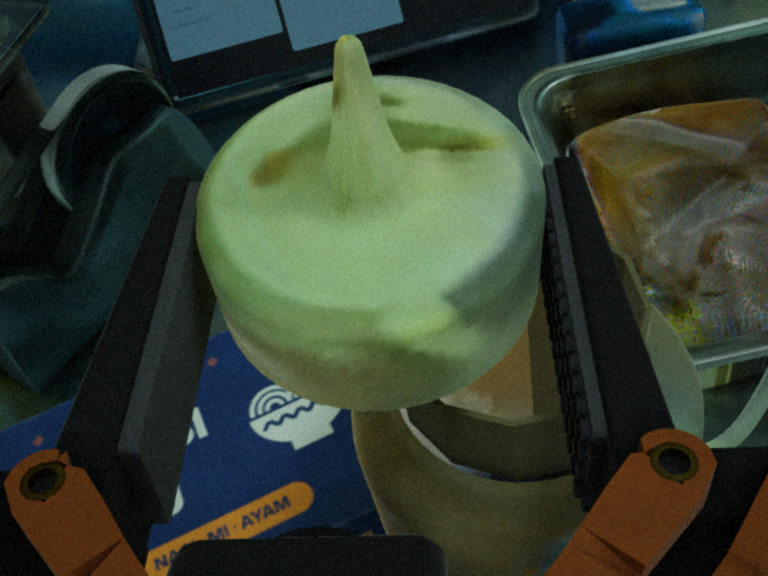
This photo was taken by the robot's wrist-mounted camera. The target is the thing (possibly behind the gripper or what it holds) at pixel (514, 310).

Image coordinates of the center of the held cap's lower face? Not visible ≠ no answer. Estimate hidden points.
[379, 274]
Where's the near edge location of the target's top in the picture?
[539, 424]
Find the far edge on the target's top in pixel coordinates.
[493, 215]
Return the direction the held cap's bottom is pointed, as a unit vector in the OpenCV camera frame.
[0.08, 0.59, 0.80]
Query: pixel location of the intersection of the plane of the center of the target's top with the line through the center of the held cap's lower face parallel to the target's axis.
[393, 330]
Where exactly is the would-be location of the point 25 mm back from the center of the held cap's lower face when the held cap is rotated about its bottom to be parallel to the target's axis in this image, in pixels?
[357, 187]
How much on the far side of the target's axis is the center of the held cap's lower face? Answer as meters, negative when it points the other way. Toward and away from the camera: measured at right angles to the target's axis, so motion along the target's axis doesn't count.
0.000
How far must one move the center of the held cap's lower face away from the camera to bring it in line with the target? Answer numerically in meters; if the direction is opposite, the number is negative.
0.000
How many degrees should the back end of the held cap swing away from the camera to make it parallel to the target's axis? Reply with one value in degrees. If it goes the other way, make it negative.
3
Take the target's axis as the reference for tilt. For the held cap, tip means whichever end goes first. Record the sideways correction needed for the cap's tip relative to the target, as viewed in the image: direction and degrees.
Right, 4°
